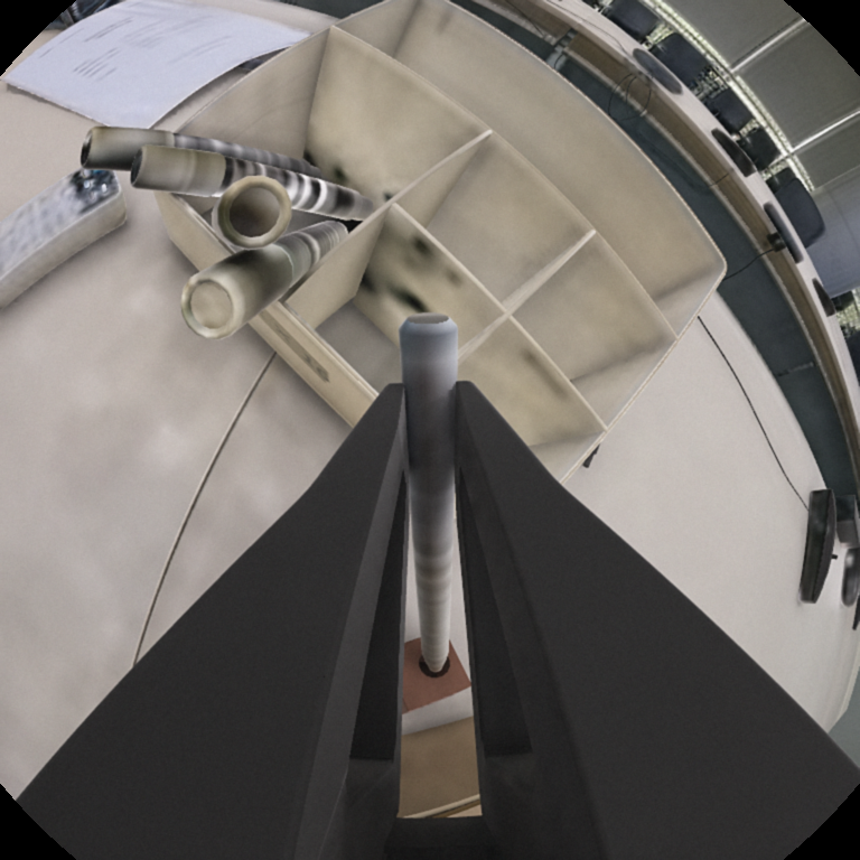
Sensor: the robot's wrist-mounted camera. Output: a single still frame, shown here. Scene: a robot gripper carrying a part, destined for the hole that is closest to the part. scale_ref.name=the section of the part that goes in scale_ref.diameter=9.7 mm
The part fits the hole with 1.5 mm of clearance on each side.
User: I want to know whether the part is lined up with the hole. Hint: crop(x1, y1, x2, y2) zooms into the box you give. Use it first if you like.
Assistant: crop(380, 600, 500, 720)
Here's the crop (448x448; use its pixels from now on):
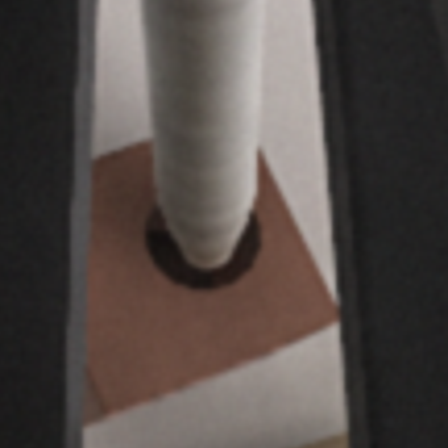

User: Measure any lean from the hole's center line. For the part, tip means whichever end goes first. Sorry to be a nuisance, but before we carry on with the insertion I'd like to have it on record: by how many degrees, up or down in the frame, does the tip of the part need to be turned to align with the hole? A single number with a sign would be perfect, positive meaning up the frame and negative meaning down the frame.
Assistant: +11°

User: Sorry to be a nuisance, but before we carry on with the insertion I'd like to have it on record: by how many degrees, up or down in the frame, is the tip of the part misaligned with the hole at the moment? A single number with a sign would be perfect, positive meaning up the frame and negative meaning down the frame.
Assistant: -11°

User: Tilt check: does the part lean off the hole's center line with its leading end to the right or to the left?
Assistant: right

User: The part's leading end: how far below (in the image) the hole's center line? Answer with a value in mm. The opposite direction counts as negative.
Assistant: 2

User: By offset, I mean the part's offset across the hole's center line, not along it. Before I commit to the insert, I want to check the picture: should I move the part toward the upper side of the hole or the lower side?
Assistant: Move it toward the upper side in the picture.
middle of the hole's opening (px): (203, 235)
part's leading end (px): (207, 248)
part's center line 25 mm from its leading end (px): (205, 153)
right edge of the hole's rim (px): (261, 236)
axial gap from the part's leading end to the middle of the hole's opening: 2 mm
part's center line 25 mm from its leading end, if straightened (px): (255, 201)
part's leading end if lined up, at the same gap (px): (205, 232)
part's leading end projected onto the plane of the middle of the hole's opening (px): (204, 251)
